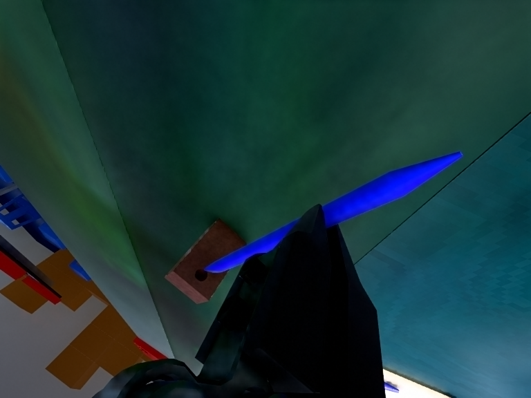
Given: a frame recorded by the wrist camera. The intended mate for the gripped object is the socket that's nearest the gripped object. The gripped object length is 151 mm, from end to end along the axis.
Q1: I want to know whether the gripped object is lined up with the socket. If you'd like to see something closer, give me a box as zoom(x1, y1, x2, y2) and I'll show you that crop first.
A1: zoom(170, 210, 270, 310)
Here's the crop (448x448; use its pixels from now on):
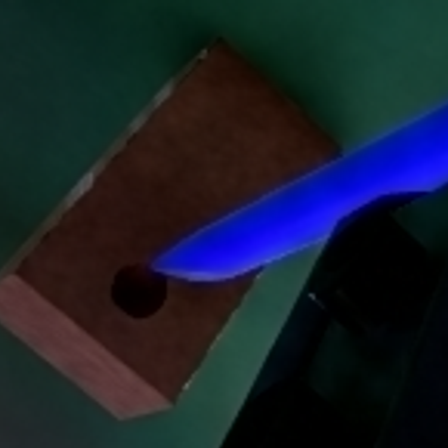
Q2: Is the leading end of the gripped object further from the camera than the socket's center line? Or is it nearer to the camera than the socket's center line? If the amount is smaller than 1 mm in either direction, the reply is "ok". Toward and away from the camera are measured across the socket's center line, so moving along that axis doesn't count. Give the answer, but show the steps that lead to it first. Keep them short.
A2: Leading end at (172, 273), socket at (139, 289)
Gap along the axis ≈ 8.7 mm
Pushed straight in, it lands at (152, 283)
Its miss has a component of 14.1 px further from the camera
Scale that way ≈ 5.92 px/mm
Offset = 14.1 / 5.92 = 2.4 mm
Final answer: further
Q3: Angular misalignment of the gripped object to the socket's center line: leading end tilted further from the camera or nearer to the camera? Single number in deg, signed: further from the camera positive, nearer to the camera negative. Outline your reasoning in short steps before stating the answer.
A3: Leading end at (172, 273)
50 mm back along its center line: (333, 198)
If it were straight, that would be at (327, 196)
The difference has a component of 5.3 px further from the camera
At about 6.7 px/mm, that's 5.3 / 6.7 = 0.8 mm
Its tail end leans asin(0.8 / 50) = 1° that way, so its leading end points nearer to the camera
Final answer: -1
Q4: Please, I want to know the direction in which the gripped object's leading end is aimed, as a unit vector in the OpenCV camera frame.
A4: [-0.59, 0.42, 0.69]
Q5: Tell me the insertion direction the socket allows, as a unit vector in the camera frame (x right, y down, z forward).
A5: [-0.57, 0.43, 0.70]
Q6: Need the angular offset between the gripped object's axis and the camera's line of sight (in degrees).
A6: 25°
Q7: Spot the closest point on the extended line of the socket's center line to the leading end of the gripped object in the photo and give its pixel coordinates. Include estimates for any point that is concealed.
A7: (159, 279)
